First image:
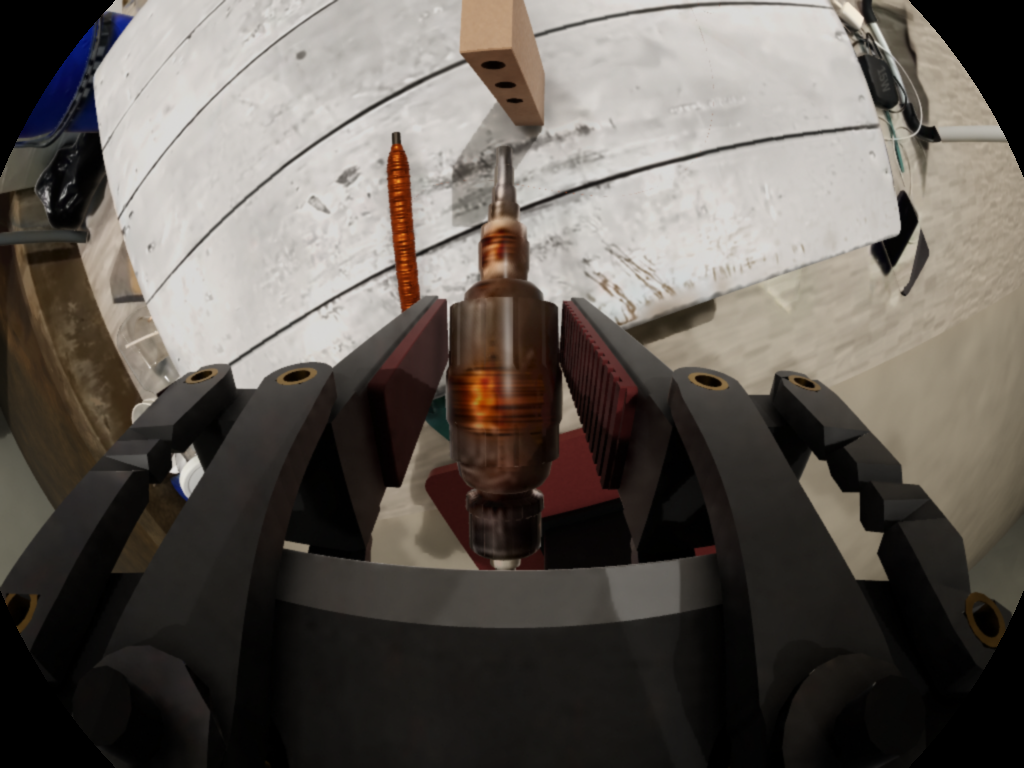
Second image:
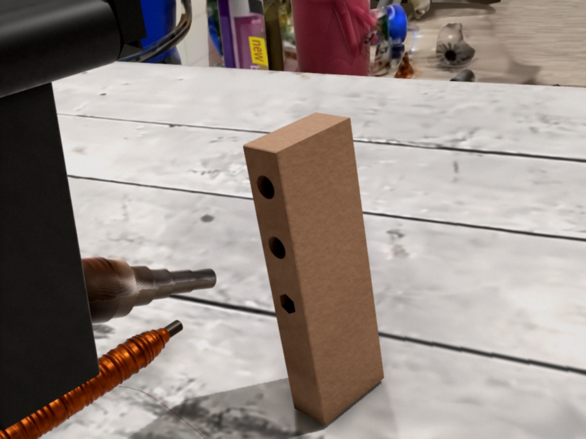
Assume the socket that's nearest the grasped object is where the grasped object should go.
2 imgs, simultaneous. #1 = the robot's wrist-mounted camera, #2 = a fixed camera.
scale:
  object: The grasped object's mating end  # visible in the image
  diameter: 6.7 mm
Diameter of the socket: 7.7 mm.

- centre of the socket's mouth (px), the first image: (505, 85)
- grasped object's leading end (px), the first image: (504, 148)
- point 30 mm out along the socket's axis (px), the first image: (503, 159)
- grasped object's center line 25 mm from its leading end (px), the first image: (504, 208)
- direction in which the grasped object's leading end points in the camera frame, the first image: [0.00, -1.00, -0.01]
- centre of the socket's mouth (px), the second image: (276, 247)
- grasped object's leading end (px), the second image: (211, 278)
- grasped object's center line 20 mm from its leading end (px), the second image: (156, 283)
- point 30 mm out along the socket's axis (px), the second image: (201, 291)
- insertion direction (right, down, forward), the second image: [0.71, -0.40, 0.58]
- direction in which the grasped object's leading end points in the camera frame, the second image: [0.65, -0.02, 0.76]
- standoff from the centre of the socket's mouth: 26.1 mm
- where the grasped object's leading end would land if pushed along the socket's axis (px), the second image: (276, 241)
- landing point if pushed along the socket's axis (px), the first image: (505, 82)

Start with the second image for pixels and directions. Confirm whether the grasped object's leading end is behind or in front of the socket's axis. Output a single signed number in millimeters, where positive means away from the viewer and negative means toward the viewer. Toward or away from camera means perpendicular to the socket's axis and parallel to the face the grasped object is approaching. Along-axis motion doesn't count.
-1.8

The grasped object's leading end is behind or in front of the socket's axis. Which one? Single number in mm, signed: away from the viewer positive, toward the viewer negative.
-1.8

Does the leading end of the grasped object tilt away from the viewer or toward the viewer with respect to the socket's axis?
away

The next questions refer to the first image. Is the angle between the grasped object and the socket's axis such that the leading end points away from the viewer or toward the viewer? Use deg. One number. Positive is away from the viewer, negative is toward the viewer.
+24
